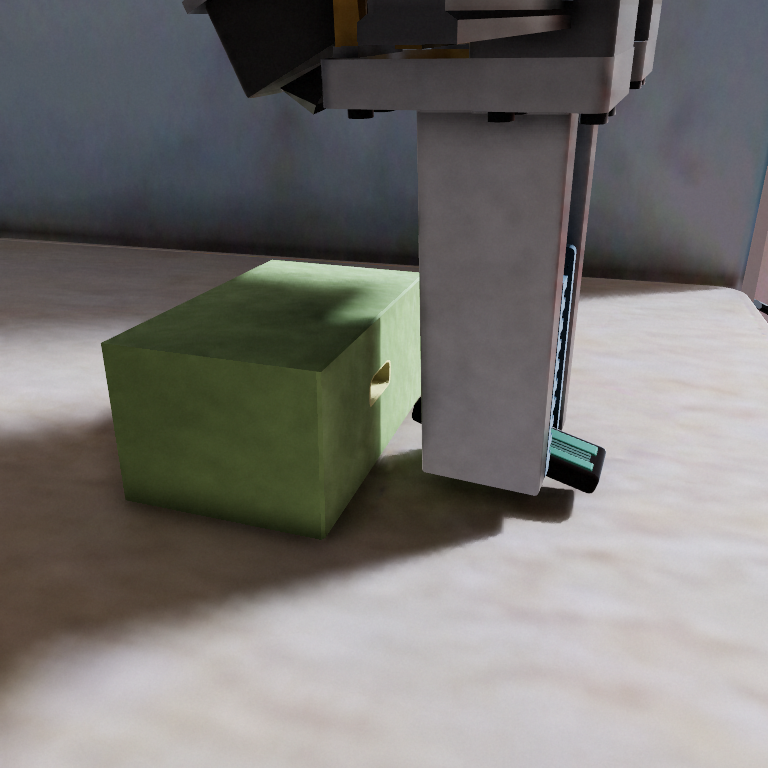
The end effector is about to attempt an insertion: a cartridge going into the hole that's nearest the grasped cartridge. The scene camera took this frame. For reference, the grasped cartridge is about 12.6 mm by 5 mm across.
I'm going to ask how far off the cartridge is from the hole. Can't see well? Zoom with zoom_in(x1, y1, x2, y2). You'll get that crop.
zoom_in(350, 290, 660, 600)
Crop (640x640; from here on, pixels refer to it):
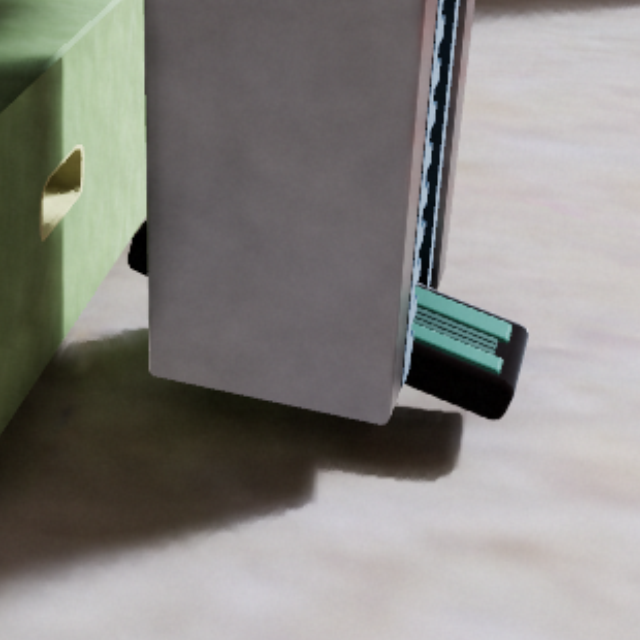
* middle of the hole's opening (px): [62, 189]
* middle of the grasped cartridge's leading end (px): [147, 223]
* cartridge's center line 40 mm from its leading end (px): [517, 375]
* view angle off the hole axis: 74°
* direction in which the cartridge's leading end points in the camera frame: [-0.90, -0.37, 0.23]
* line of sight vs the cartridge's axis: 80°
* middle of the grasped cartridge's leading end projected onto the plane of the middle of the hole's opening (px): [62, 212]

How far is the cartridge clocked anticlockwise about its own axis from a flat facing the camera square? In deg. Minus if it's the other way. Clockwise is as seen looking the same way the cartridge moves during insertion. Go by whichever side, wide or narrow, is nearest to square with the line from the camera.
34

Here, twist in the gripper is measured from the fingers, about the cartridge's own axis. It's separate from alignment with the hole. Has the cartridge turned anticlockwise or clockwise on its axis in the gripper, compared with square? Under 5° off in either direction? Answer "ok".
ok

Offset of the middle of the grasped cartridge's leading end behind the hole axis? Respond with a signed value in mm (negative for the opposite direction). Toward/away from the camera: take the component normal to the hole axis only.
0.9

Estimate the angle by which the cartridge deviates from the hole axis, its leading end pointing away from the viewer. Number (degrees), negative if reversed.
-2

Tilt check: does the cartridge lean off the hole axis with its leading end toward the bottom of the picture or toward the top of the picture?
up

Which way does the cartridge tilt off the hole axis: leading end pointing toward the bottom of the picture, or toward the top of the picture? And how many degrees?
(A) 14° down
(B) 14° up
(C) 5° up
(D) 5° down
B
